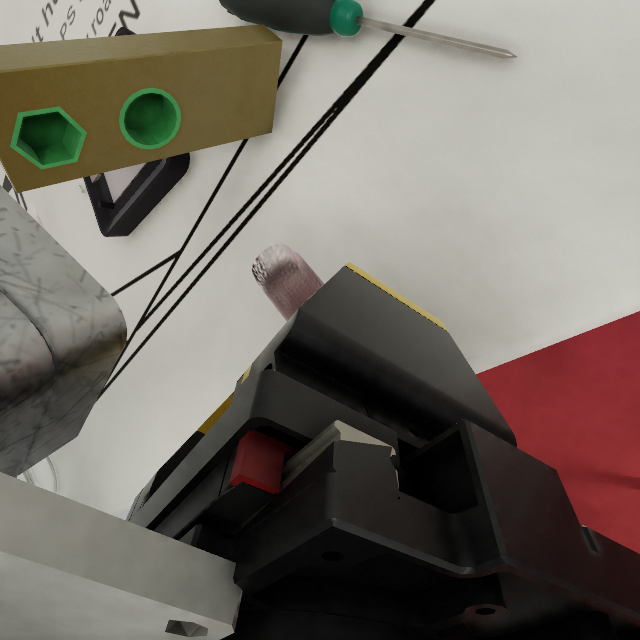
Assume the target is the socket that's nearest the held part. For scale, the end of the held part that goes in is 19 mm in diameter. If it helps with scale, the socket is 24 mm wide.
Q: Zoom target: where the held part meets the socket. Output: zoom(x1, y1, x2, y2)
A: zoom(60, 80, 360, 380)
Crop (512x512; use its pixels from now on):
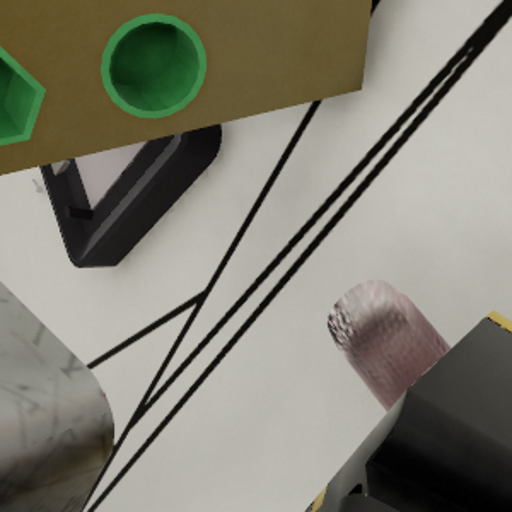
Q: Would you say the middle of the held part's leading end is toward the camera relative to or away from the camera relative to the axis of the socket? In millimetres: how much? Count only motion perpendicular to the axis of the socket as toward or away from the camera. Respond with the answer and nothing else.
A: 0.2 mm away
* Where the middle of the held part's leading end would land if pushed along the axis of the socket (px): (156,69)
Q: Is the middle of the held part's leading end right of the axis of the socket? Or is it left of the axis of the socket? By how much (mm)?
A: 0.0 mm
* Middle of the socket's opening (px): (156,68)
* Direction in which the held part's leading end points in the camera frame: [-0.62, -0.75, 0.21]
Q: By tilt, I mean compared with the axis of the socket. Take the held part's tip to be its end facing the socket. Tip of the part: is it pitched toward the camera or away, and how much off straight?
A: Toward, 8°
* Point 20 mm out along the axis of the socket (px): (192,111)
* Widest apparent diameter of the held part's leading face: 71 px
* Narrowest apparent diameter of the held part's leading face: 29 px
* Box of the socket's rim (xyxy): [109, 21, 199, 111]
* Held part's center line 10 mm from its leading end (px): (380,332)
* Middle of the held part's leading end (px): (352,299)
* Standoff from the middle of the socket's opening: 91.9 mm
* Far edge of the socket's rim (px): (182,100)
